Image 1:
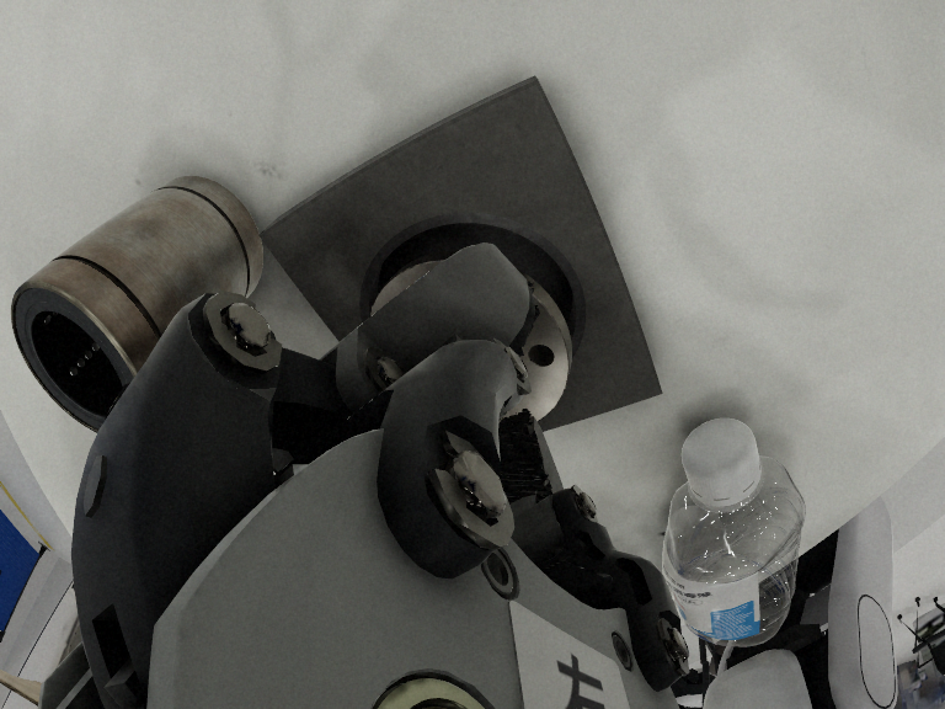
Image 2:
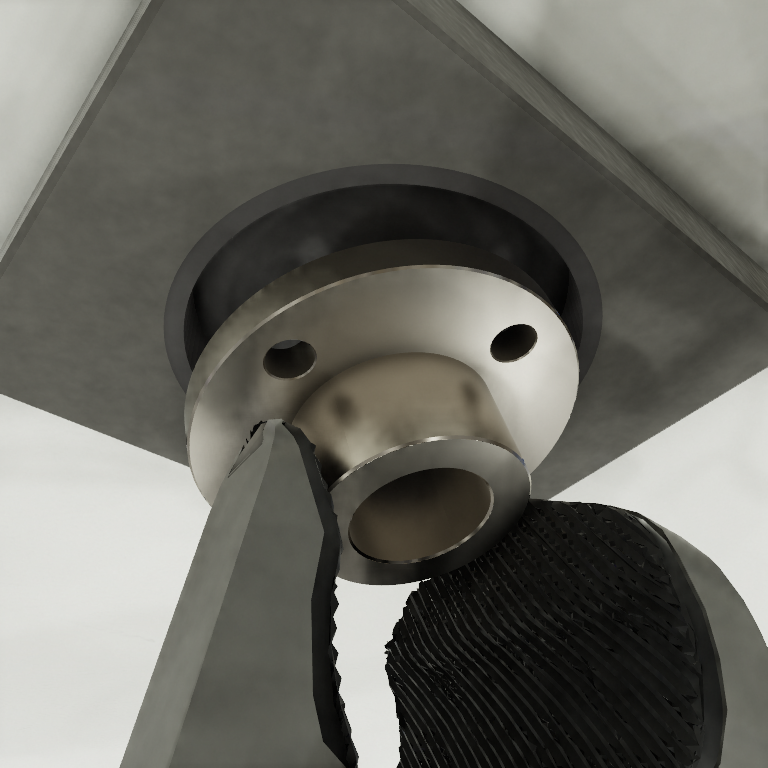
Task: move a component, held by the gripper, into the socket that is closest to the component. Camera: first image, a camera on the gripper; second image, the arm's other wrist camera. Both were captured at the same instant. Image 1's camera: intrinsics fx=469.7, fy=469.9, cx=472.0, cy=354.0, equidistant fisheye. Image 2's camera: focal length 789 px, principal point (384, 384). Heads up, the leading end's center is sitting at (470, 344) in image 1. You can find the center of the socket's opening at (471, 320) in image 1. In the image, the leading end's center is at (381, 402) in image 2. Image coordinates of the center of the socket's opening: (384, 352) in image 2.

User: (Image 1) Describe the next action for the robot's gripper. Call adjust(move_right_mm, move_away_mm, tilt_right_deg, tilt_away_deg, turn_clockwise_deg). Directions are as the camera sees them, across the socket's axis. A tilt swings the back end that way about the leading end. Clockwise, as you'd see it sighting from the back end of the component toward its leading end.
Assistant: adjust(-0.7, -0.6, 12, -1, 0)
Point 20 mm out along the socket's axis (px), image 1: (464, 363)
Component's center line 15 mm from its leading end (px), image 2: (408, 479)
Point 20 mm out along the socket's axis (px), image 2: (390, 453)
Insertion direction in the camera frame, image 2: [-0.04, -0.74, 0.67]
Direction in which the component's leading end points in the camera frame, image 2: [-0.24, -0.67, 0.70]
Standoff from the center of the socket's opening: 10.8 mm
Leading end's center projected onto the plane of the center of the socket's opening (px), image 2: (379, 350)
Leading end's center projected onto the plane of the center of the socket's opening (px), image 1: (473, 323)

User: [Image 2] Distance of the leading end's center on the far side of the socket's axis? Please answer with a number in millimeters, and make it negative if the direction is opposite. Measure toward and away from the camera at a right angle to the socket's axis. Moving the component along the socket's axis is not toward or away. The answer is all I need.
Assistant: -0.4
